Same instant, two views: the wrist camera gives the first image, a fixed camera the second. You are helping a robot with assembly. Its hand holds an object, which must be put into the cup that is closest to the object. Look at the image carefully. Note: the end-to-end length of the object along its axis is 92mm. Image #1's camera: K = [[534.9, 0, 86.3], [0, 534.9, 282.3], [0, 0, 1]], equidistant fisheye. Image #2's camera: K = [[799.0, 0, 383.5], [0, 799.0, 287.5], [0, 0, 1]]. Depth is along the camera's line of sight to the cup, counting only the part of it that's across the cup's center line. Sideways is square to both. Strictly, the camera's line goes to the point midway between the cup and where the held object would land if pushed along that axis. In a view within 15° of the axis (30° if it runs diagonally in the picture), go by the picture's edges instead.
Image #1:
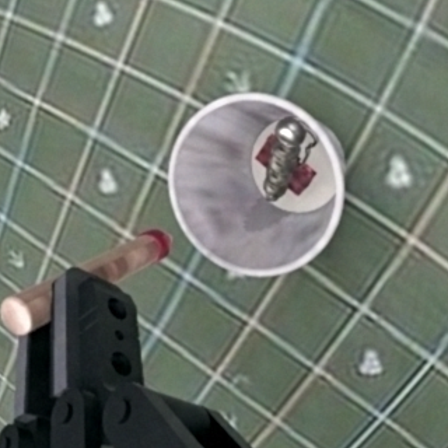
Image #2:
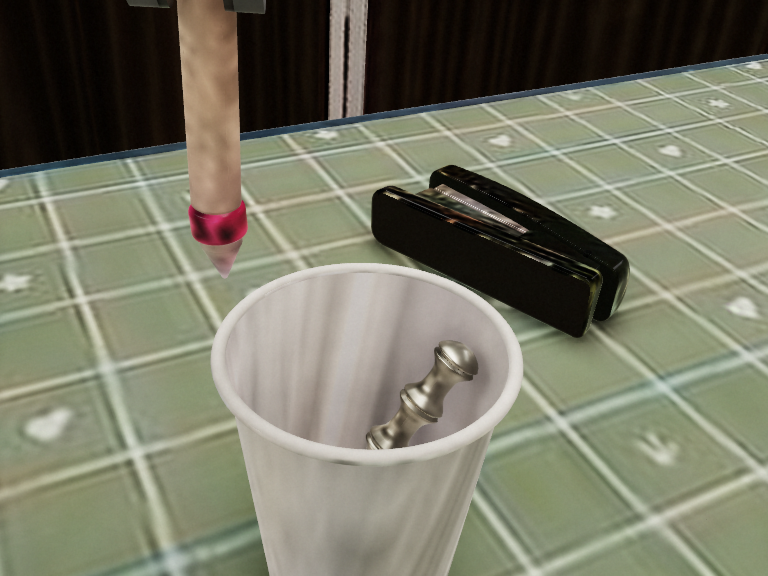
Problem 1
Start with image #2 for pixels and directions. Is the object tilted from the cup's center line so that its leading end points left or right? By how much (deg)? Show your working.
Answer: Leading end at (224, 277)
50 mm back along its center line: (211, 57)
If it were straight, that would be at (207, 57)
The difference has a component of 3.9 px right
At about 5.37 px/mm, that's 3.9 / 5.37 = 0.7 mm
Its tail end leans asin(0.7 / 50) = 1° that way, so its leading end points left
Answer: Left, 1°

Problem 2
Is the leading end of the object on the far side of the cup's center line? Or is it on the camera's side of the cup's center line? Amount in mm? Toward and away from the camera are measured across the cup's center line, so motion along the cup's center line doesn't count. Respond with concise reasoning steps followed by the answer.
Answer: Image #2: leading end at (224, 277), cup at (368, 343)
Image #1: leading end at (171, 236), cup at (250, 187)
Let g be the gap along the axis, d the offset away from image #2's camera, and s the offset to the right in image #2
s ≈ -32.7 mm
In image #2 it looks 13.4 mm out along the axis: 0.79 g + 0.61 d + 0.07 s = 13.4
In image #1 it looks 3.9 mm across the axis (down is positive): -0.98 d - 0.22 s = 3.9
Solving: g = 17.3 mm, d = 3.4 mm
Answer: Far side, 3.4 mm

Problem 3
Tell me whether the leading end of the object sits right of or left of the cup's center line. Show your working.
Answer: Leading end at (224, 277), cup at (368, 343)
Gap along the axis ≈ 17.2 mm
Pushed straight in, it lands at (229, 338)
Its miss has a component of 138.9 px left
Scale that way ≈ 4.24 px/mm
Offset = 138.9 / 4.24 = 32.8 mm
Answer: Left

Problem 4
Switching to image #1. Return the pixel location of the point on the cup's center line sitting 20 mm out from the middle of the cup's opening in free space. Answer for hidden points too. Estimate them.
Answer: (233, 195)

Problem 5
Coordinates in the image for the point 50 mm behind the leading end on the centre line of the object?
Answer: (101, 271)

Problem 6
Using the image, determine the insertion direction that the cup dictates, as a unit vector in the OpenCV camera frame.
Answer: [0.57, -0.30, 0.76]

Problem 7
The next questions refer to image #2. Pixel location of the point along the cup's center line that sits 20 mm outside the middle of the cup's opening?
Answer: (371, 273)

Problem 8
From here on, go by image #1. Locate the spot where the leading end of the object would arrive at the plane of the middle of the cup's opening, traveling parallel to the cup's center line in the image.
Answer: (189, 227)
